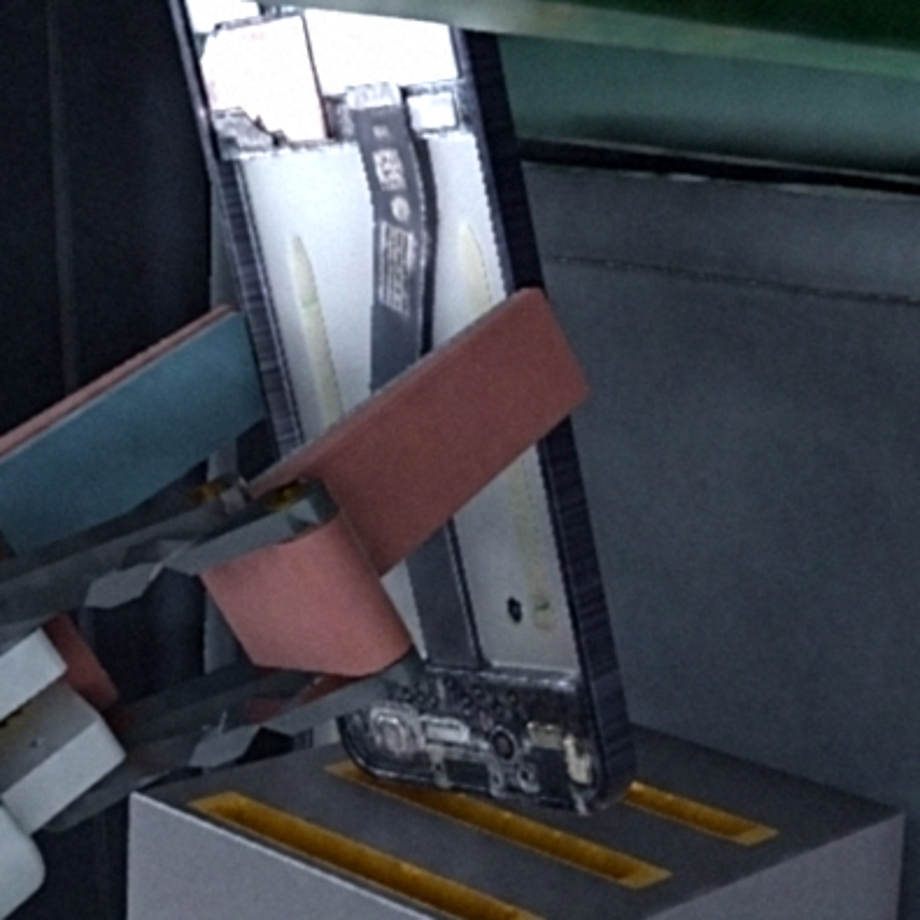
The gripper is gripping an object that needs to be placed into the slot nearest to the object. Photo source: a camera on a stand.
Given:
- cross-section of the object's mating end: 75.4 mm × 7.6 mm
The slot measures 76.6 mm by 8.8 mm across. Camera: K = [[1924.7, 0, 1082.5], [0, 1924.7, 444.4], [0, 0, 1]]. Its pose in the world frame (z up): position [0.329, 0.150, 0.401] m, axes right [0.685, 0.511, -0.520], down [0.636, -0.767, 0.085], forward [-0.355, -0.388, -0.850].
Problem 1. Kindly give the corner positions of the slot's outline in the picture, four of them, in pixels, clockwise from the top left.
(337,773), (374,763), (652,867), (617,880)
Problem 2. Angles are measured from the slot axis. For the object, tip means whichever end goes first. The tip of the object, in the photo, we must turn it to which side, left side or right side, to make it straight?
left
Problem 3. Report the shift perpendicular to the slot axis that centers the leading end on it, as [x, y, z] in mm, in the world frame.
[0.0, 0.0, 0.0]
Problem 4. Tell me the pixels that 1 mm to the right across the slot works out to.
5.5
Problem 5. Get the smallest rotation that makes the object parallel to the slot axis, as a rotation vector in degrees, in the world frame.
[-9, -5, -9]
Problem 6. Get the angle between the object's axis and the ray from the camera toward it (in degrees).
70 degrees
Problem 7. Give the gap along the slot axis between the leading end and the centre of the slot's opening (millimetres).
5.6 mm
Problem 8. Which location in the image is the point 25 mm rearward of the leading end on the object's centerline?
(463,666)
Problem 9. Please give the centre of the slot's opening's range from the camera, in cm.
39.0 cm
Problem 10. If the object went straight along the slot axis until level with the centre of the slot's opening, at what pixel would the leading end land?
(488,818)
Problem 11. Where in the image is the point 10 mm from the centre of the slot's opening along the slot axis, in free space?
(490,768)
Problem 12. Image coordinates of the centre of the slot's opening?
(488,818)
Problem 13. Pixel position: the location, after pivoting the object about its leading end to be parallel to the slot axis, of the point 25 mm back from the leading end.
(496,663)
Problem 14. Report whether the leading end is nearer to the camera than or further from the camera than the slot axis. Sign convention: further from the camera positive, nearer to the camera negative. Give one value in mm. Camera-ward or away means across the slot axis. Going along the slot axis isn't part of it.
0.0
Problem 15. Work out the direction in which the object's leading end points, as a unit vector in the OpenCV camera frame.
[0.13, 0.97, 0.22]
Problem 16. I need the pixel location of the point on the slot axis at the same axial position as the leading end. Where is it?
(489,790)
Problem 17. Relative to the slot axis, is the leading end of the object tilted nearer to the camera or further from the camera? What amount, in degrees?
0 degrees
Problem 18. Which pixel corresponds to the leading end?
(489,790)
